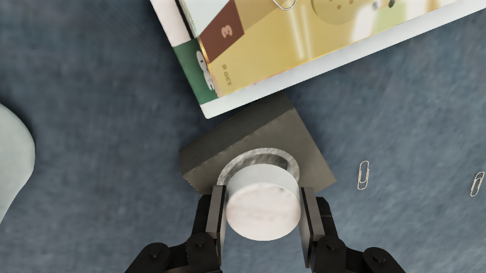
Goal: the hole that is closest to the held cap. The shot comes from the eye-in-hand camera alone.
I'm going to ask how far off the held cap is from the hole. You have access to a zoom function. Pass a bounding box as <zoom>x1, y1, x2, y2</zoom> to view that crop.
<zoom>210, 120, 330, 240</zoom>
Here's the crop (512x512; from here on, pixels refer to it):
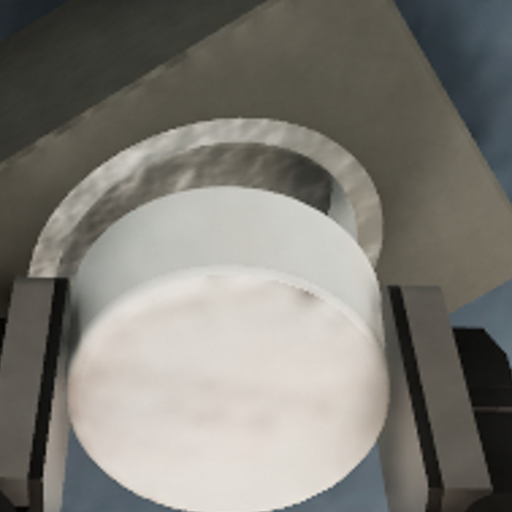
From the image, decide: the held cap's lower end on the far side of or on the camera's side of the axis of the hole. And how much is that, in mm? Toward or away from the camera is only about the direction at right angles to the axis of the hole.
Far side, 1.8 mm
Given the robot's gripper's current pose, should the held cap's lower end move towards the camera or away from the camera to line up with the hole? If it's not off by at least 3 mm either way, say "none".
none
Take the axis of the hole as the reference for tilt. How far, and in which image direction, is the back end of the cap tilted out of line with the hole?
12° to the left
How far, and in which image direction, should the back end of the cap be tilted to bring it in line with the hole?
12° to the right
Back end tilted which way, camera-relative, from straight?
Toward the camera.
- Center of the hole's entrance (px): (209, 265)
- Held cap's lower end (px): (224, 312)
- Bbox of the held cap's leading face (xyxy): [70, 185, 380, 427]
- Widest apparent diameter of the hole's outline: 310 px
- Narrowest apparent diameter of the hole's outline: 221 px
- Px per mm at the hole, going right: 7.5
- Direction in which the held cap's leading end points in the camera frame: [0.03, -0.50, 0.87]
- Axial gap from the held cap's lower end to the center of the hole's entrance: 7.3 mm
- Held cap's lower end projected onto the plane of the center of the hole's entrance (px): (210, 275)
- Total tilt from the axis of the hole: 15°
